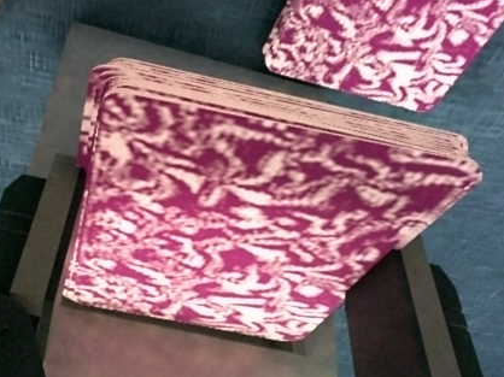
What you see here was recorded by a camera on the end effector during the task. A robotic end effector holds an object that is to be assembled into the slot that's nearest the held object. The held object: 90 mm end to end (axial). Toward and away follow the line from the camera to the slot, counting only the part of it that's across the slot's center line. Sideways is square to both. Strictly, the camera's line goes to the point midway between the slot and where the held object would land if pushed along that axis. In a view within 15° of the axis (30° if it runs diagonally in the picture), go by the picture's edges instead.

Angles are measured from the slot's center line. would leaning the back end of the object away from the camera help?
yes
